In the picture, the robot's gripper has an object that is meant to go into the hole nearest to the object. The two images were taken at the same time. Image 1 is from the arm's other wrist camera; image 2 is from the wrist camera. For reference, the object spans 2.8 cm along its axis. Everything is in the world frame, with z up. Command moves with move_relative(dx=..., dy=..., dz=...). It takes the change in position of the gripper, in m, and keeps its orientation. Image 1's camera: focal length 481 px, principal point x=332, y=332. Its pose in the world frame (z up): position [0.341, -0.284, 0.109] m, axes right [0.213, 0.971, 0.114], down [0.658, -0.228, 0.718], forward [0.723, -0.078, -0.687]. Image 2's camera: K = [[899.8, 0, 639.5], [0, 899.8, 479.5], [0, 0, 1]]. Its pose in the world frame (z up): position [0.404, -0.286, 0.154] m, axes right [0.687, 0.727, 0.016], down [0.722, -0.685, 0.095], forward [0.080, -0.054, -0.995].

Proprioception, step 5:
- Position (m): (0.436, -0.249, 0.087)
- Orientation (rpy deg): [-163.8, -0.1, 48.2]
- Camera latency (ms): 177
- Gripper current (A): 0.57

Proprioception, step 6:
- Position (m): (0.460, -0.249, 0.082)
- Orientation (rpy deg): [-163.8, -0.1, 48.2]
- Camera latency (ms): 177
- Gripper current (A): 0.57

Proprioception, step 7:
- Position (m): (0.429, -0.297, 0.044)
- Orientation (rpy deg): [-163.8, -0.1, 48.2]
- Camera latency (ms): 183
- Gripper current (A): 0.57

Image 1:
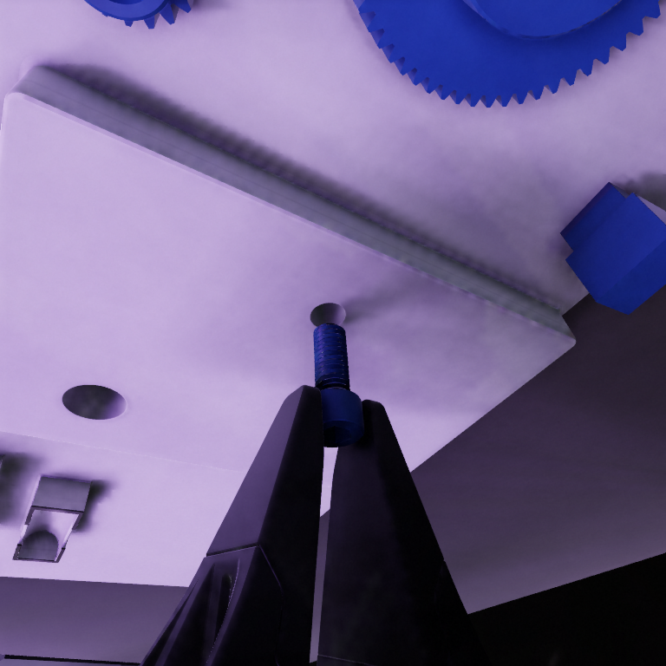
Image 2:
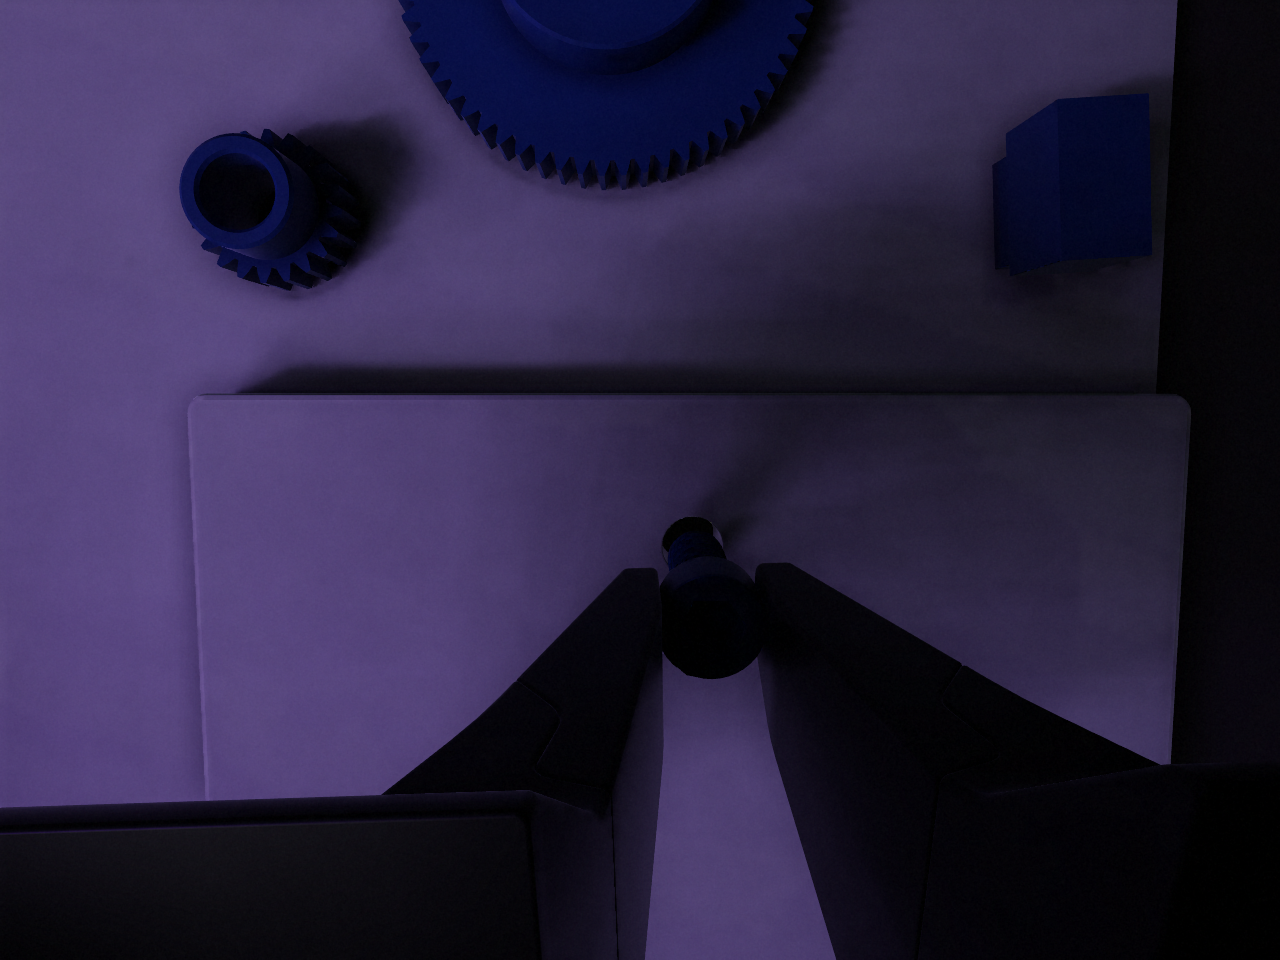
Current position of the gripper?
(0.429, -0.297, 0.044)
